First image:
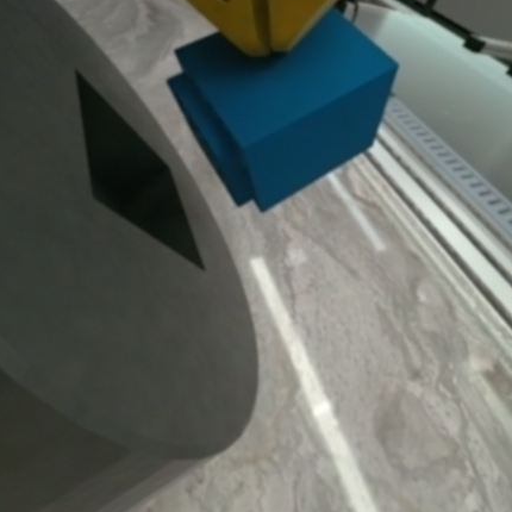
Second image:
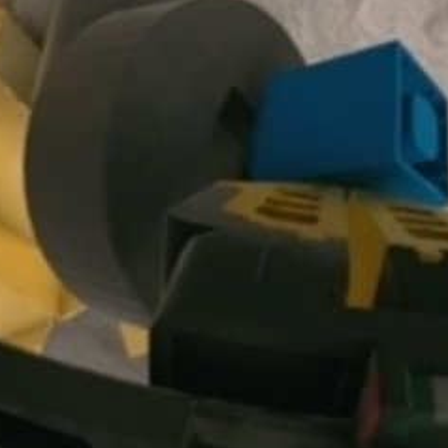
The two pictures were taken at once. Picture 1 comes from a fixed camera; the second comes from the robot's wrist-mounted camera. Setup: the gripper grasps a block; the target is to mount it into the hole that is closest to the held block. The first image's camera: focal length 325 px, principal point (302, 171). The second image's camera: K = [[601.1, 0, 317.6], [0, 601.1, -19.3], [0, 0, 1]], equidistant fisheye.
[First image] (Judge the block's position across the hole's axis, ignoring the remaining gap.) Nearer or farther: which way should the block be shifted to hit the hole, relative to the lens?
Nearer

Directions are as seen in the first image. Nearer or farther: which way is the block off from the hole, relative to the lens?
Farther

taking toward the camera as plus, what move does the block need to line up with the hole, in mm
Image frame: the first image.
+5.0 mm

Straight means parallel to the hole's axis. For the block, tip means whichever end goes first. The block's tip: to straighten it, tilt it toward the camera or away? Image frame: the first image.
Away, by 9°.

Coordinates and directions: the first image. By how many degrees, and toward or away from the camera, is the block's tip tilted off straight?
9 degrees, toward the camera.

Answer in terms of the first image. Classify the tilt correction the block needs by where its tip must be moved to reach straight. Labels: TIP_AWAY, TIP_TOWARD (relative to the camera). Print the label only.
TIP_AWAY
